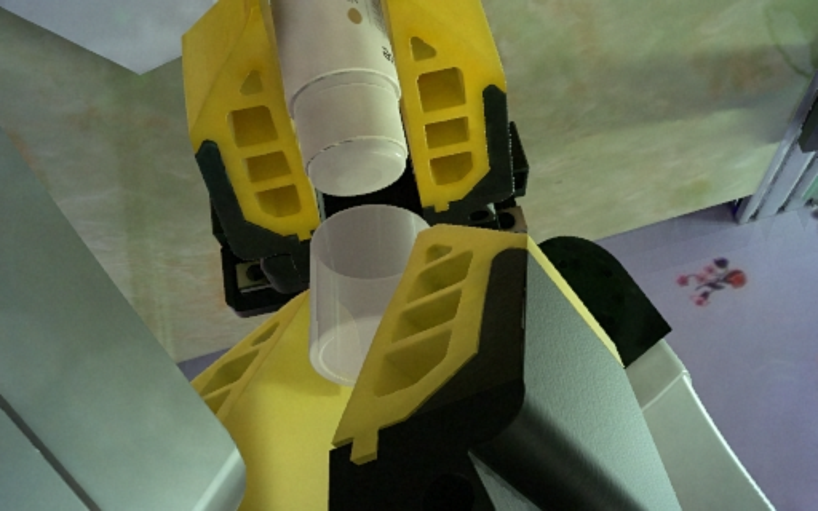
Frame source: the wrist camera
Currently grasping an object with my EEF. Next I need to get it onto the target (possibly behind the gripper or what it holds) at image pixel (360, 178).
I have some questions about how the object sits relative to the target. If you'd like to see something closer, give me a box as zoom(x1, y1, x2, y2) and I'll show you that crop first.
zoom(240, 120, 500, 380)
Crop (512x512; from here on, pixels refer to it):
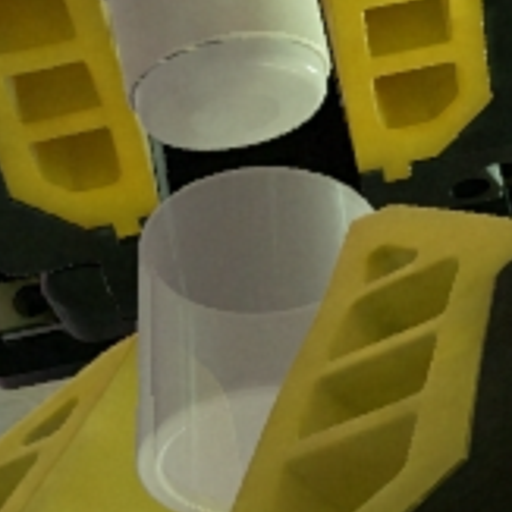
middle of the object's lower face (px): [261, 246]
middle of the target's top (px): [237, 115]
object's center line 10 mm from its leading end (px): [266, 324]
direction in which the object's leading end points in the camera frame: [-0.08, -0.79, 0.61]
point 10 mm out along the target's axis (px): [254, 199]
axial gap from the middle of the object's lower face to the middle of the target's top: 15 mm
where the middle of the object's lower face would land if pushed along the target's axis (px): [234, 116]
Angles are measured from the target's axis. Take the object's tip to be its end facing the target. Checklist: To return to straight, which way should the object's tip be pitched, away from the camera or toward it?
The tip should be pitched 18° toward the camera.
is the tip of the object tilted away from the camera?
yes
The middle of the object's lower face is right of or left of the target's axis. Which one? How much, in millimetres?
0 mm
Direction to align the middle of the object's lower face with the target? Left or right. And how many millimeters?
0 mm
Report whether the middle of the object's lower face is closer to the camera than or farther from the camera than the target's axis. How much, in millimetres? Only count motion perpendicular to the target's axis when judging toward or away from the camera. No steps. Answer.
0 mm
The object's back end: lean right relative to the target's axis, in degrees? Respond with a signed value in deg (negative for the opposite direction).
-6
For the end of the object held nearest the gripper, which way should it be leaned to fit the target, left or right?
right
